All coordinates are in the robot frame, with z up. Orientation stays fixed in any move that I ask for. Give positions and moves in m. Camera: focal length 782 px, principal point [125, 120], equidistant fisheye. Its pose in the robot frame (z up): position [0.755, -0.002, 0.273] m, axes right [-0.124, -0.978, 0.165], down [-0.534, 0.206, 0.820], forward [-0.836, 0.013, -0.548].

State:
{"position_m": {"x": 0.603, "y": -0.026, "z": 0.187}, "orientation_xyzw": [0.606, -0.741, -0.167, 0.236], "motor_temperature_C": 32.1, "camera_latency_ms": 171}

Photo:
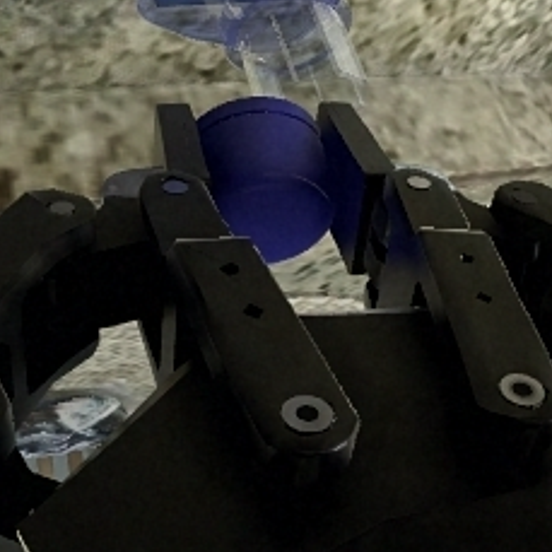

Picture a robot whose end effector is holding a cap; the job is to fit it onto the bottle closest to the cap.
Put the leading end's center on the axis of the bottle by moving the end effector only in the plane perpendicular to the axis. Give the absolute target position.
{"x": 0.607, "y": -0.042, "z": 0.187}
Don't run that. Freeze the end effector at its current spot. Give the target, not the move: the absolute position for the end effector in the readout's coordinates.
{"x": 0.603, "y": -0.026, "z": 0.187}
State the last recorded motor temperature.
32.1 C
